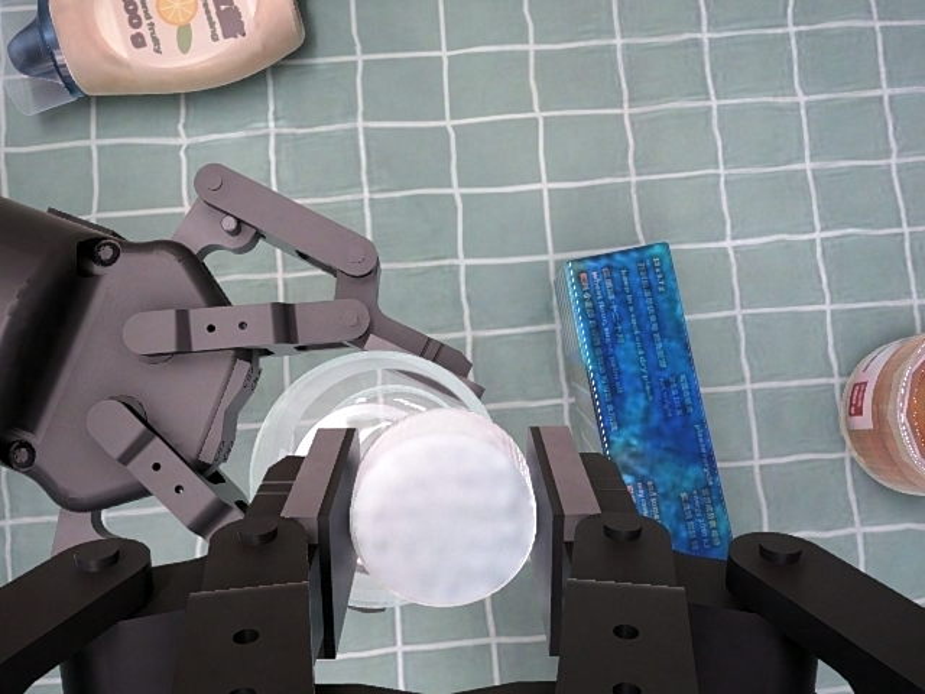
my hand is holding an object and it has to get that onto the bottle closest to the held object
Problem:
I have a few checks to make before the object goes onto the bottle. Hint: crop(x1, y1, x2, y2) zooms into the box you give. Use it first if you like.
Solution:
crop(130, 134, 690, 694)
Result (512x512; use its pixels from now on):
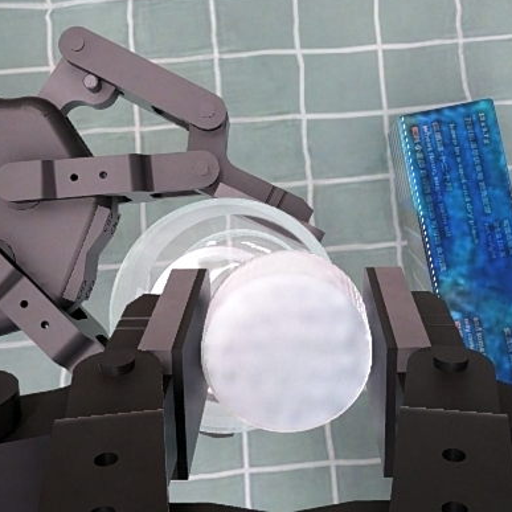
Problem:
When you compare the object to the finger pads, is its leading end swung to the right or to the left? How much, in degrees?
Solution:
1 degree left
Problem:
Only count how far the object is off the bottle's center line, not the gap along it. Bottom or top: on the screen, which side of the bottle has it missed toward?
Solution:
bottom
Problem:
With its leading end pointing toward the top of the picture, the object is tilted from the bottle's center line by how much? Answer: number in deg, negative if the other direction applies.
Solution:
20
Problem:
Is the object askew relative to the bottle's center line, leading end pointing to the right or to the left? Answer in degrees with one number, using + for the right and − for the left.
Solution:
0
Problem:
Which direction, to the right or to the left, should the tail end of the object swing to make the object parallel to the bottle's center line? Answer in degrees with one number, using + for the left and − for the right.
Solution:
0
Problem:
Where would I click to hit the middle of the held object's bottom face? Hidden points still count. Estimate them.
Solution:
[286, 326]
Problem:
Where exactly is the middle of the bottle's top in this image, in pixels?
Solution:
[214, 321]
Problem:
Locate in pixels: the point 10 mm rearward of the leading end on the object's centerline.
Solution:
[286, 348]
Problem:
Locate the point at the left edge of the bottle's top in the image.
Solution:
[146, 321]
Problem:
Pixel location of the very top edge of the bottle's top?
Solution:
[214, 254]
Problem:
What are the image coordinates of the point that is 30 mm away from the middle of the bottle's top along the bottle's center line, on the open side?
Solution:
[200, 328]
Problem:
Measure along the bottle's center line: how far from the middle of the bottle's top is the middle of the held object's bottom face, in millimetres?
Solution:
Unclear when looking along the axis: roughly 0 to 10 mm. A side view would help.
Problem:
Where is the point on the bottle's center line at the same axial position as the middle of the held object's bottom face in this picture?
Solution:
[211, 322]
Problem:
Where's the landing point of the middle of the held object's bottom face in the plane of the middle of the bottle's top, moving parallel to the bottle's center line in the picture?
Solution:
[286, 325]
